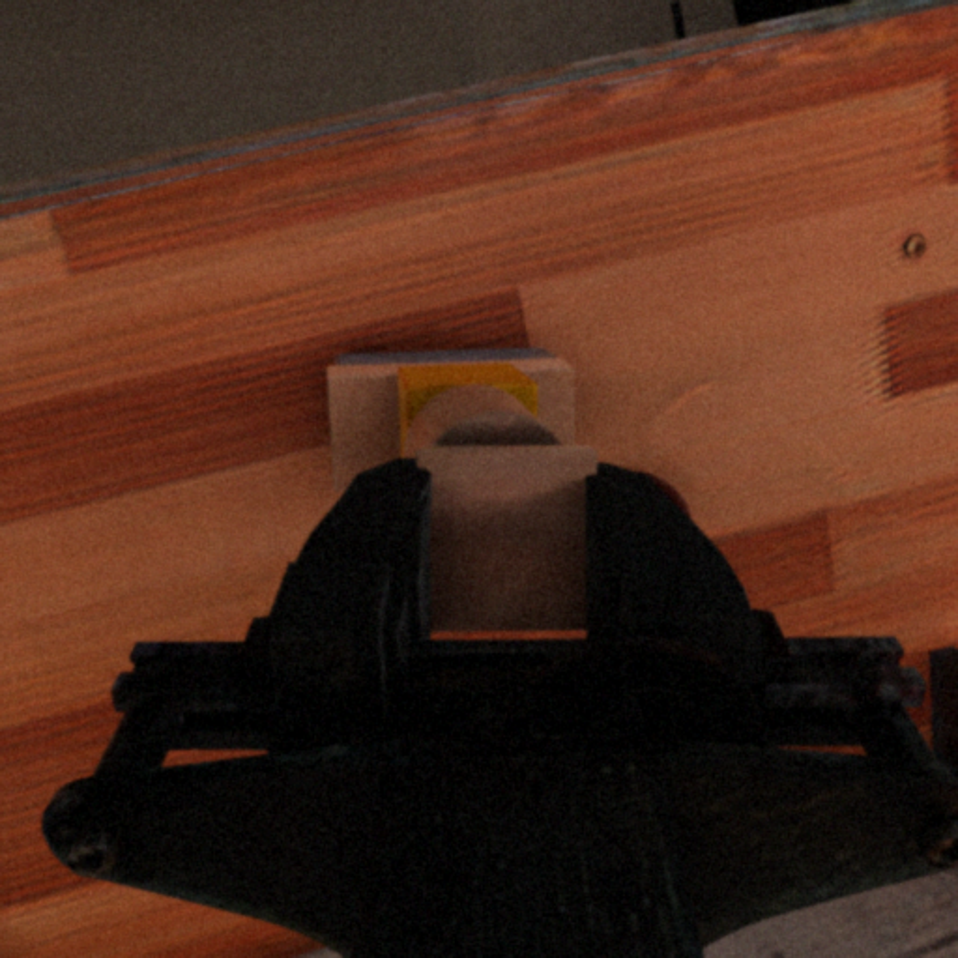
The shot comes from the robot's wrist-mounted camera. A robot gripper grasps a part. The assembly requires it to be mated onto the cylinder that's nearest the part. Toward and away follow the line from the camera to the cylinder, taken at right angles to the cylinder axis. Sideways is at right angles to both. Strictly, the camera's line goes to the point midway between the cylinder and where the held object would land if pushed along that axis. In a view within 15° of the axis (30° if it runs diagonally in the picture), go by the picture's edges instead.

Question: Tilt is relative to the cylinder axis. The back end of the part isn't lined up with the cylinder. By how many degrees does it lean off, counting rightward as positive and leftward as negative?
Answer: -2.8°
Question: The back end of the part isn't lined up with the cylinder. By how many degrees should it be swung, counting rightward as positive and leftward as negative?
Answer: +2.8°
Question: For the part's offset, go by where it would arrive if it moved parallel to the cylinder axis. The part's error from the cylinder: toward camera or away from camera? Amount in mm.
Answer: Away from camera, 5.2 mm.
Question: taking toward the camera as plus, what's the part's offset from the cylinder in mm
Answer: -5.2 mm
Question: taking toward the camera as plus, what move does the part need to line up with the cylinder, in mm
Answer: +5.2 mm
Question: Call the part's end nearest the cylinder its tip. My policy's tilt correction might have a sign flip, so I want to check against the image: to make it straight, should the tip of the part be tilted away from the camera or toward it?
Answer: The tip should be tilted toward the camera.
